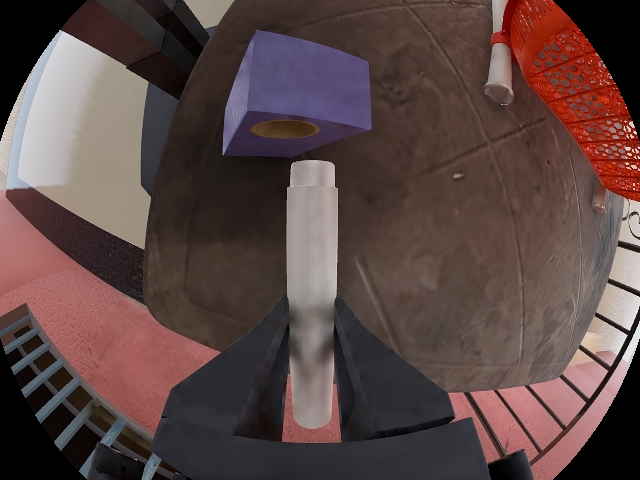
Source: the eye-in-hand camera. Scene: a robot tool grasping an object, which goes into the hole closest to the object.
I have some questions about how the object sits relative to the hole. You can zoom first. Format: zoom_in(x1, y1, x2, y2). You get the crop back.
zoom_in(220, 100, 470, 350)
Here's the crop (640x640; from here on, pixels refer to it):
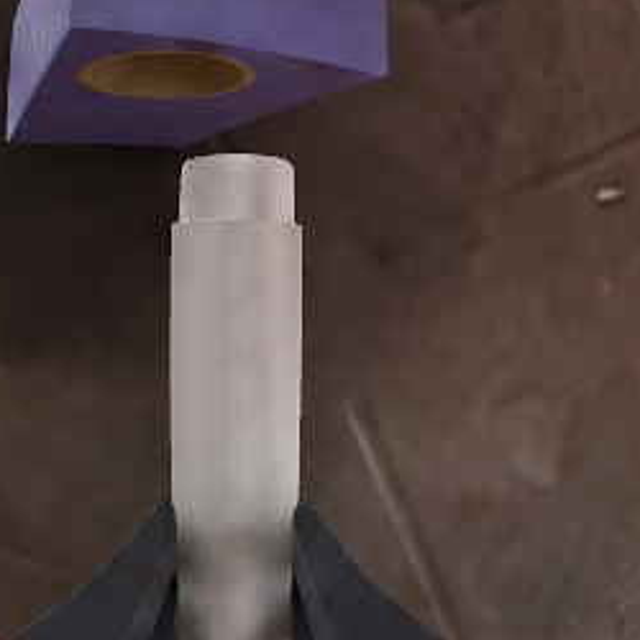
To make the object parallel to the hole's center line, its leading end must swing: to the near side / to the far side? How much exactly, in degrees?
Near side, 3 deg
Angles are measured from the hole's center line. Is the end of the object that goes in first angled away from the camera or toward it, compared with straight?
away
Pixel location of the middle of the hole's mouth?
(166, 77)
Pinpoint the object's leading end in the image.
(237, 164)
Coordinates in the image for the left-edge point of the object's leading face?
(181, 163)
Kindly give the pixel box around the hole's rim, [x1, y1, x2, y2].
[85, 52, 247, 96]
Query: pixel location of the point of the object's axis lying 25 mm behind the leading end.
(236, 310)
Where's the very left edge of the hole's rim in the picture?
(85, 80)
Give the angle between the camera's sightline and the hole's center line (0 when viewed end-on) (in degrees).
74 deg
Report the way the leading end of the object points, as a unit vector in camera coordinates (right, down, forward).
[0.01, -0.99, -0.15]
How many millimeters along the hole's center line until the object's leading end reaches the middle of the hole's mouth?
15.7 mm
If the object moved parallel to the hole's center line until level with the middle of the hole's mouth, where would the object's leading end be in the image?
(238, 76)
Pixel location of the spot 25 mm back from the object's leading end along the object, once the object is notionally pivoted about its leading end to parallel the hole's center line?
(237, 309)
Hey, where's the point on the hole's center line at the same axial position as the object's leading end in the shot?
(164, 164)
